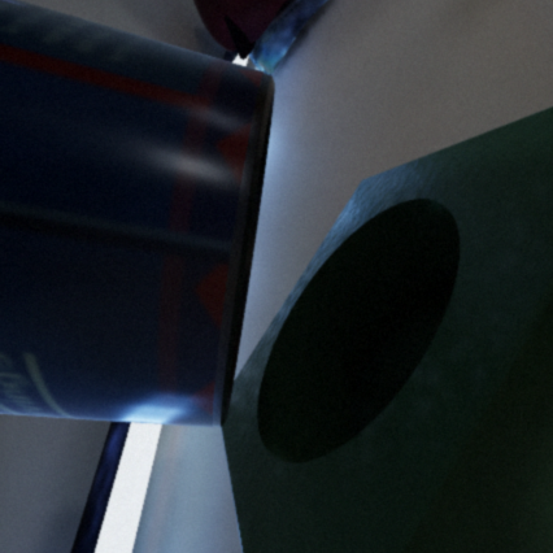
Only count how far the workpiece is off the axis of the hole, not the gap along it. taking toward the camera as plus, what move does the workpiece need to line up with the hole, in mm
-3.9 mm
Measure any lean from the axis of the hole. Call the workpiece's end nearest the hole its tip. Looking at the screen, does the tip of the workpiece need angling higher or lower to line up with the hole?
Lower
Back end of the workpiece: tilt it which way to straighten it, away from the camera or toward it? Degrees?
Toward the camera, 9°
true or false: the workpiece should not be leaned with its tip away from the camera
false
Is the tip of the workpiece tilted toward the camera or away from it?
toward
